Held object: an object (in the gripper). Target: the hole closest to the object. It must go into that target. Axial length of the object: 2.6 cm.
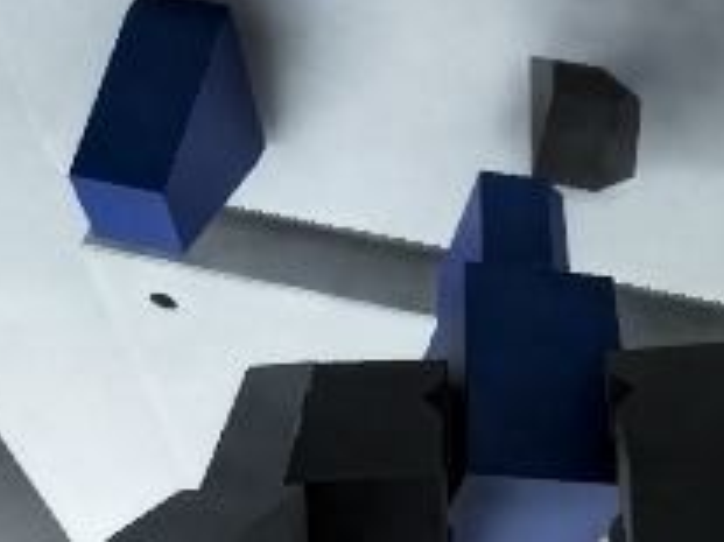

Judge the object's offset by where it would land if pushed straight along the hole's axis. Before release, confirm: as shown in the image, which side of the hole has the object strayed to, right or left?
Left

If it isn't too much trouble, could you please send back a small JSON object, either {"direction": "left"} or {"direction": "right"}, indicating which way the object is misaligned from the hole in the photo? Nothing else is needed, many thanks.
{"direction": "left"}

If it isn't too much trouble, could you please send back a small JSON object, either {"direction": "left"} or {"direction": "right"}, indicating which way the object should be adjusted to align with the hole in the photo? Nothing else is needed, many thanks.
{"direction": "right"}

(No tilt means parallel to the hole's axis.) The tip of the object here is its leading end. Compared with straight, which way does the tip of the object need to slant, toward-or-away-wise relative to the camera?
Toward the camera

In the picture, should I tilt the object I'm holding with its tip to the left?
No

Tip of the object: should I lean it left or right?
Right.

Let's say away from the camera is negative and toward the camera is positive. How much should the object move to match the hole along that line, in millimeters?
+5.4 mm

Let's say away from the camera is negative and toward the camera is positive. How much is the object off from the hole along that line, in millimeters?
-5.4 mm
